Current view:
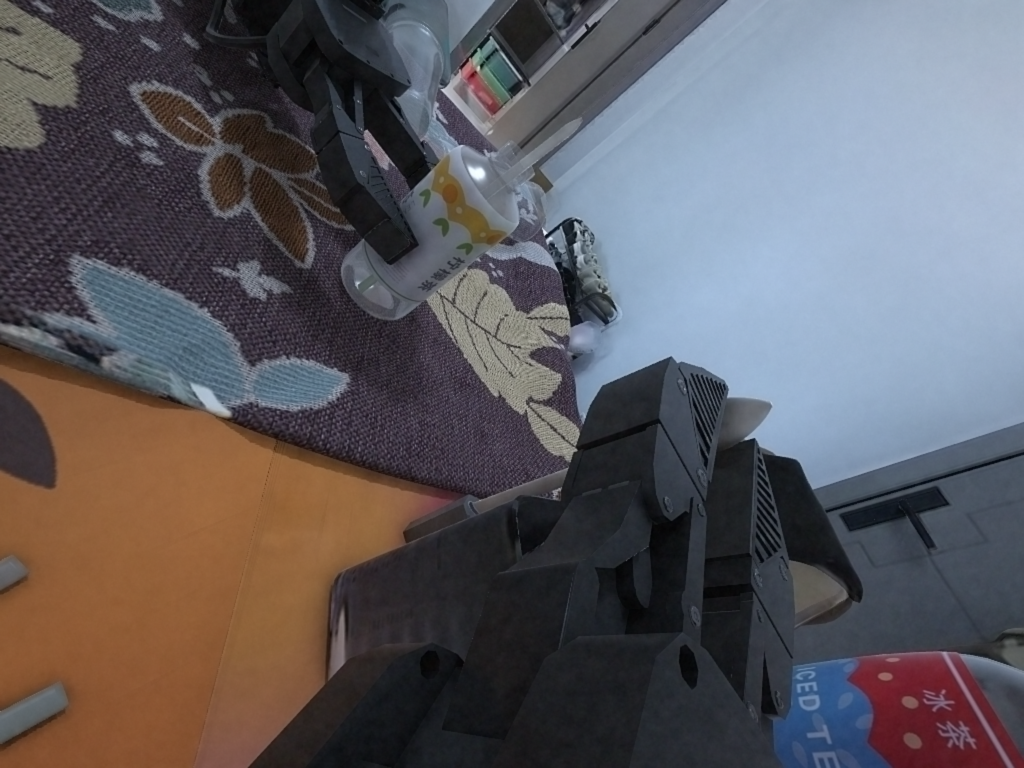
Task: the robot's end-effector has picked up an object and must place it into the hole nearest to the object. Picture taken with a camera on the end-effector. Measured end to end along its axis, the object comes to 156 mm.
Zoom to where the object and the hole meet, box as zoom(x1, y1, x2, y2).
zoom(440, 460, 540, 560)
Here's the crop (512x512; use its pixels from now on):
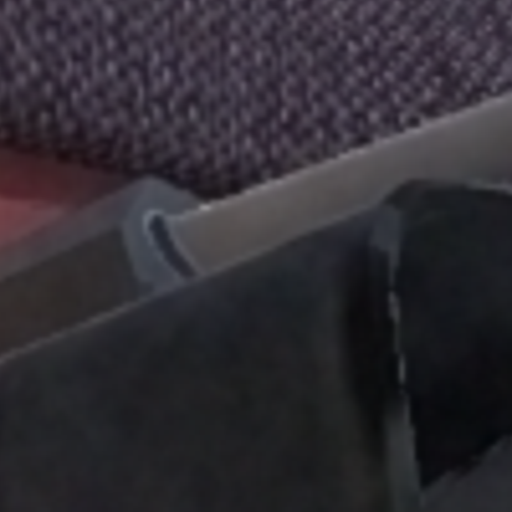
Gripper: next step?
Swing the object's rear end 3.2° up in the image and 4.2° away from the camera, pivoting on its leading end. Move the object 5.2 mm away from the camera. Then slide it straight in.
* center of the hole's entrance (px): (178, 253)
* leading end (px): (189, 250)
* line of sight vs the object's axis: 45.9°
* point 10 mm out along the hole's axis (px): (242, 225)
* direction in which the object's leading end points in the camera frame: [-0.73, 0.40, 0.55]
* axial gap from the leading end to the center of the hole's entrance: 6.0 mm
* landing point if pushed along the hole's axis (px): (150, 268)
